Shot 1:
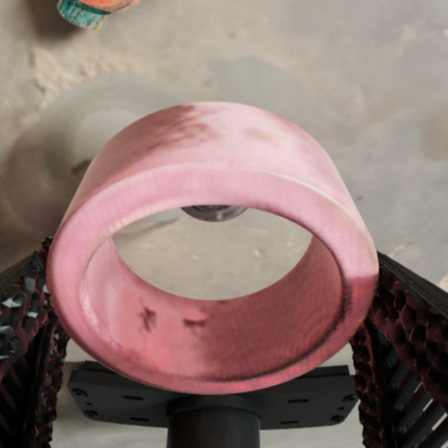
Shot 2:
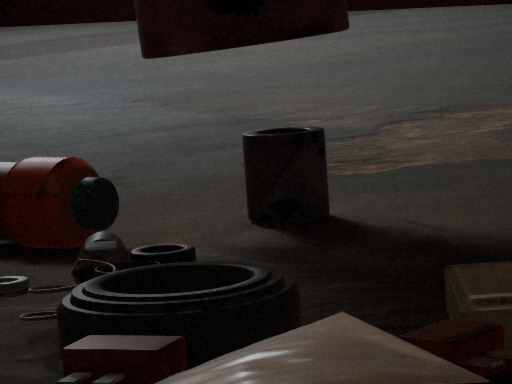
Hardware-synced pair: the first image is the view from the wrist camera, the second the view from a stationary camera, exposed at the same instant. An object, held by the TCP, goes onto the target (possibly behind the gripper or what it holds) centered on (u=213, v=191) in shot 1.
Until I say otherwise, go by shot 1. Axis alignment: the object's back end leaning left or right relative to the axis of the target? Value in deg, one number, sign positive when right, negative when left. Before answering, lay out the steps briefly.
Leading end at [211, 228]
20 mm back along its center line: [212, 282]
If it were straight, that would be at [210, 287]
The difference has a component of 2.0 px right
At about 4.52 px/mm, that's 2.0 / 4.52 = 0.4 mm
Its back end leans asin(0.4 / 20) = 1° that way, so its leading end points left
Answer: 1
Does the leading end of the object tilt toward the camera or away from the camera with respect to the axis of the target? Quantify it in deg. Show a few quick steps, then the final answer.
Leading end at [211, 228]
20 mm back along its center line: [212, 282]
If it were straight, that would be at [210, 287]
The difference has a component of 4.3 px toward the camera
At about 2.87 px/mm, that's 4.3 / 2.87 = 1.5 mm
Its back end leans asin(1.5 / 20) = 4° that way, so its leading end points away from the camera
Answer: 4° away
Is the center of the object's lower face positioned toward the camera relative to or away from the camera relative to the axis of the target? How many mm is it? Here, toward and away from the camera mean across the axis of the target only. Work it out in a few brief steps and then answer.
Shot 1: leading end at [211, 228], target at [213, 191]
Shot 2: leading end at [246, 44], target at [283, 130]
Let g be the gap along the axis, d the offset away from shot 1's camera, and s the offset to the right in shot 1
s ≈ -0.2 mm
In shot 1 it looks 9.5 mm out along the axis: 0.6 g + 0.8 d = 9.5
In shot 2 it looks 29.7 mm out along the axis: 1.0 g - 0.01 d + 0.1 s = 29.7
Solving: g = 29.6 mm, d = -10.3 mm
Answer: 10.3 mm toward
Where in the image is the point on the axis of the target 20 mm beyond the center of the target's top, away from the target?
[212, 232]
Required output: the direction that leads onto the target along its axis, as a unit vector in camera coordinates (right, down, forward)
[0.05, -0.51, 0.86]
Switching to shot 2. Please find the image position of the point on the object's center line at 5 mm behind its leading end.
[243, 29]
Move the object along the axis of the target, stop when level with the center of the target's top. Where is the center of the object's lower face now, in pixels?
[252, 132]
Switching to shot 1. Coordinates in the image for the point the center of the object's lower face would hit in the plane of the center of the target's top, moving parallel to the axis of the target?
[213, 165]
